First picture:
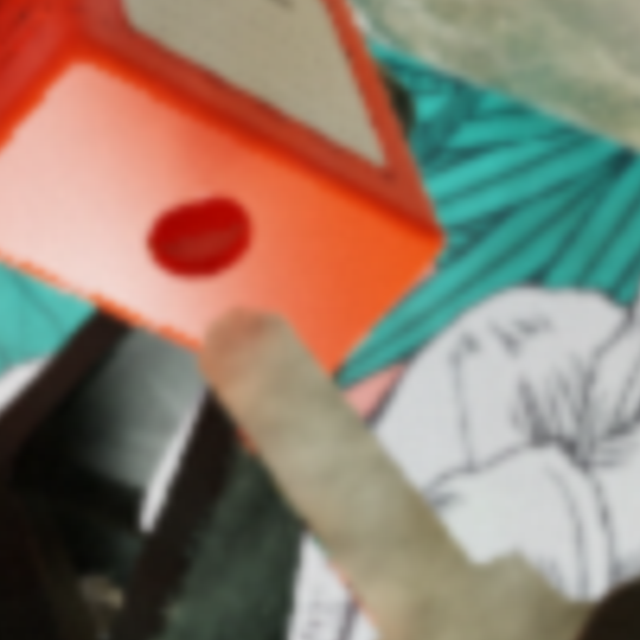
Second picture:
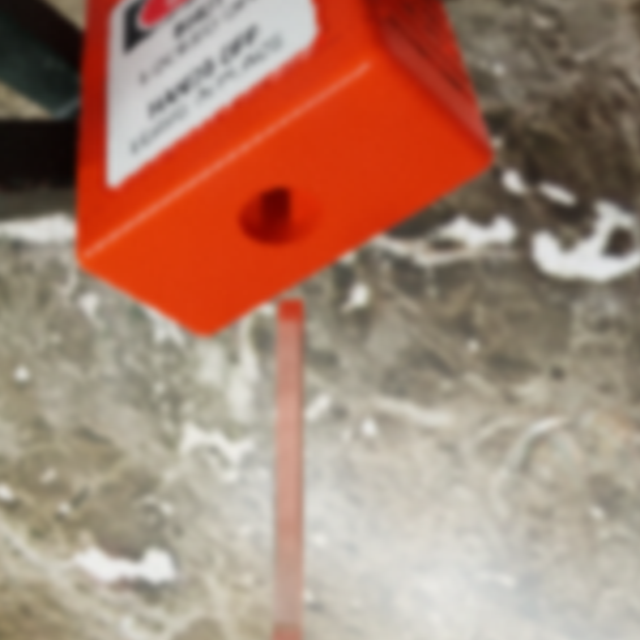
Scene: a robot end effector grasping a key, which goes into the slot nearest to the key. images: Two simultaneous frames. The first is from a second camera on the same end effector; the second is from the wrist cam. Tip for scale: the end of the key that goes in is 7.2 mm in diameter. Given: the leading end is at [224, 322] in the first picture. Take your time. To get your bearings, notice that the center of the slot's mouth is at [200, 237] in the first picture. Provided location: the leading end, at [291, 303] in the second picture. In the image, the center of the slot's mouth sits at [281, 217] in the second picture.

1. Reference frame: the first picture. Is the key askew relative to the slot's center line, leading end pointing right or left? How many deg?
18° left
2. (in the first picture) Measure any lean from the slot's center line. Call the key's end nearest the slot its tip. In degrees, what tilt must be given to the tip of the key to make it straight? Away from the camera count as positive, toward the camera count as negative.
+6°
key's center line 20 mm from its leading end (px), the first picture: [360, 509]
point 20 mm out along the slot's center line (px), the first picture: [238, 415]
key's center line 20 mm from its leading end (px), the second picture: [289, 523]
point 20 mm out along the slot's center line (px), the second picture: [305, 390]
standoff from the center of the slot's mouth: 10.3 mm
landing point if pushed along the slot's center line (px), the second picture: [279, 219]
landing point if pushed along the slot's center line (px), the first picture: [205, 237]
